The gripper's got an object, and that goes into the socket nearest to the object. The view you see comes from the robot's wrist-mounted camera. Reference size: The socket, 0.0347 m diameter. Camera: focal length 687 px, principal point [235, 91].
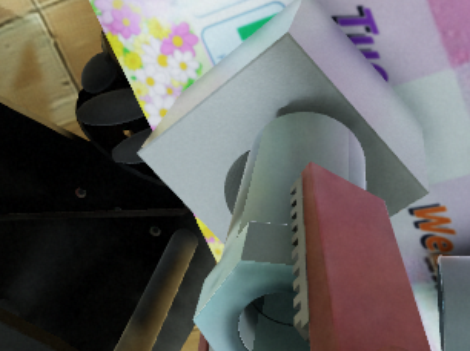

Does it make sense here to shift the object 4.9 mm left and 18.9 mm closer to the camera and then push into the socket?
Not yet. That move goes the wrong way. Swing the object's tail end 3° left, pivoting on its leading end. Shift the object 4.9 mm left and 18.9 mm farther from the camera. Then guide it straight in.
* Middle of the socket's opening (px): [280, 195]
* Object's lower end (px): [306, 163]
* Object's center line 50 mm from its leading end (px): [292, 283]
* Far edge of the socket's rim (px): [268, 241]
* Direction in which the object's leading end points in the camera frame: [0.15, -0.41, 0.90]
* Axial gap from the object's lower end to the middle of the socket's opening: 11.4 mm
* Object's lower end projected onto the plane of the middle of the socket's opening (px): [310, 145]
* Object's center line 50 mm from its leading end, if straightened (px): [280, 273]
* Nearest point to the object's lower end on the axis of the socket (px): [274, 215]
